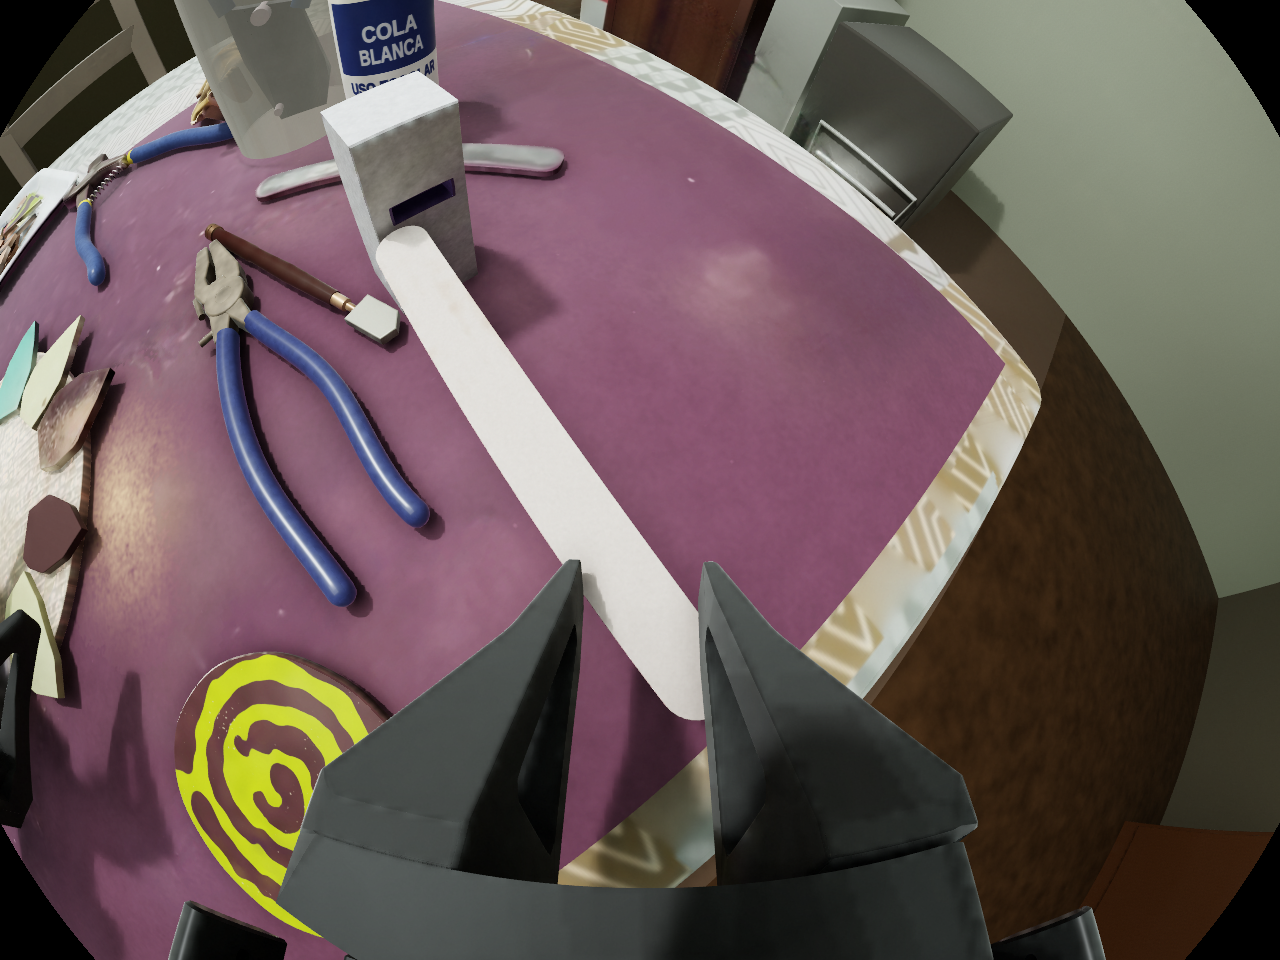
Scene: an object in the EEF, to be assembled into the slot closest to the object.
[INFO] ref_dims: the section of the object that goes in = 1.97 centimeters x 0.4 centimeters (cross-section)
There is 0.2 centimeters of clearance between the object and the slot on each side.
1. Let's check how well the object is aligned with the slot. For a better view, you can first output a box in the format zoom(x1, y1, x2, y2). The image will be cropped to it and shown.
zoom(280, 120, 560, 400)
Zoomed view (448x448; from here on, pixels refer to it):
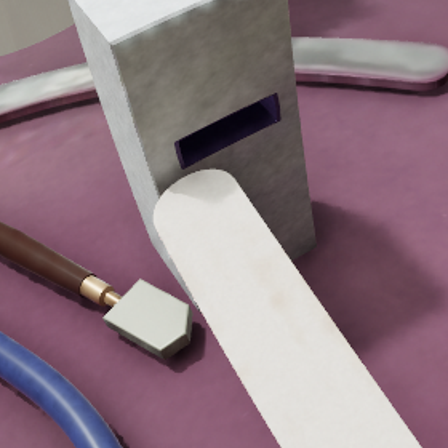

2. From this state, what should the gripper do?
Swing the object's back end 4° right and 3° to the far side, pivoting on its leading end. Twist it 8° clockwise, as seen from its back end. Move the object 15.1 mm right and 1.5 mm to the near side. Then push it straight in.
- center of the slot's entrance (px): (229, 130)
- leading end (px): (183, 184)
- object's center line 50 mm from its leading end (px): (272, 329)
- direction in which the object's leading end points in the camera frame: [-0.58, -0.79, 0.19]
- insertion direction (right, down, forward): [-0.64, -0.76, 0.13]
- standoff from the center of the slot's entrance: 2.5 mm
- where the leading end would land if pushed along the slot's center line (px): (178, 178)
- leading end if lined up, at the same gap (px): (233, 135)
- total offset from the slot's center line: 15.1 mm
